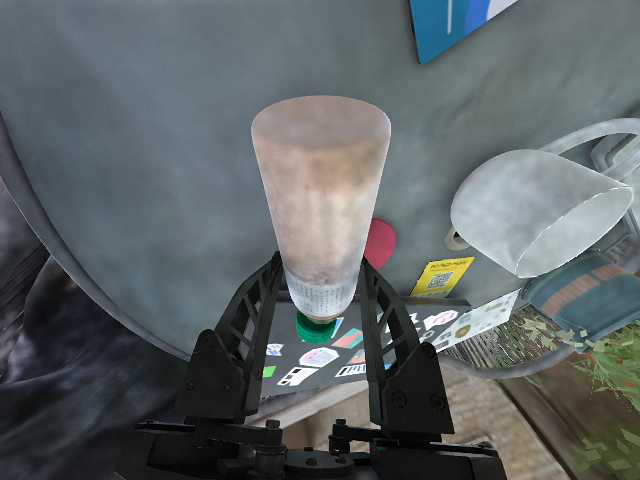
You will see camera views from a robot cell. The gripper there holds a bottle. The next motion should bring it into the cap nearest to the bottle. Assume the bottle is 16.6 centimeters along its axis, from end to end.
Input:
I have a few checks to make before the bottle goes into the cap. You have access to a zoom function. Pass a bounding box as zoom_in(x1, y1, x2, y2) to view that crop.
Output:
zoom_in(180, 150, 420, 390)
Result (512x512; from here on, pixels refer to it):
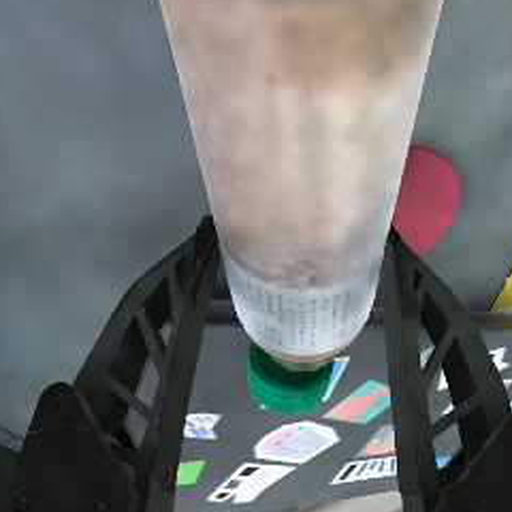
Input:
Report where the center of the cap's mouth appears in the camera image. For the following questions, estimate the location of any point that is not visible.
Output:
(291, 354)
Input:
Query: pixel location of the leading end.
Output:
(303, 332)
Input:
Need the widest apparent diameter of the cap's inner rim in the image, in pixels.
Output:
72
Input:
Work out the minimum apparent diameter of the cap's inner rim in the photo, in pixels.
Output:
58
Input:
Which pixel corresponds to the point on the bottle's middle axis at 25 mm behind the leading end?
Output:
(302, 306)
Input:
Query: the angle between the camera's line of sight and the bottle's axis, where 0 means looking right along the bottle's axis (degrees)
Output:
24
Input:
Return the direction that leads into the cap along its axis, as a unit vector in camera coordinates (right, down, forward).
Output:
[-0.10, 0.86, 0.50]
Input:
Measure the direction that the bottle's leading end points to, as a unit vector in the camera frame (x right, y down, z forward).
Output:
[0.01, 0.65, 0.76]
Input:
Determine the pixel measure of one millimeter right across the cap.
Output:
2.1
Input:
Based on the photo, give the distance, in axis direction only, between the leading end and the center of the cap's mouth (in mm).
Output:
19.6
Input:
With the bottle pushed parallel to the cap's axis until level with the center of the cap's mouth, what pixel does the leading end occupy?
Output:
(298, 362)
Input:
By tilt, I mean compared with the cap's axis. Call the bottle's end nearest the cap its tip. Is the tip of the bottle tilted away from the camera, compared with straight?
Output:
Yes
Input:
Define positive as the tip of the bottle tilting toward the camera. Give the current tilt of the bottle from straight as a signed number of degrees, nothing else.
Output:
-20
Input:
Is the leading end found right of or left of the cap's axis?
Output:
Right
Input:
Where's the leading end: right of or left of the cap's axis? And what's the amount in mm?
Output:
3.7 mm right
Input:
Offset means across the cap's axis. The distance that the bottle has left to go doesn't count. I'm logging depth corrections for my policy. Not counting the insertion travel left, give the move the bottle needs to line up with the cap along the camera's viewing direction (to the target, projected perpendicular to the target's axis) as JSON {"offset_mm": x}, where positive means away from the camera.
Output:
{"offset_mm": 4.1}
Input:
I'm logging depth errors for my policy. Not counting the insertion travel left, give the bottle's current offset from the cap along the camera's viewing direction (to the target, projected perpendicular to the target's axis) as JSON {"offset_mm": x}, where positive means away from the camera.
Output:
{"offset_mm": -4.1}
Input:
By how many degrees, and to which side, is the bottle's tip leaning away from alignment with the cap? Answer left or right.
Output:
4 degrees, right
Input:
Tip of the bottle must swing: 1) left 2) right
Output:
1
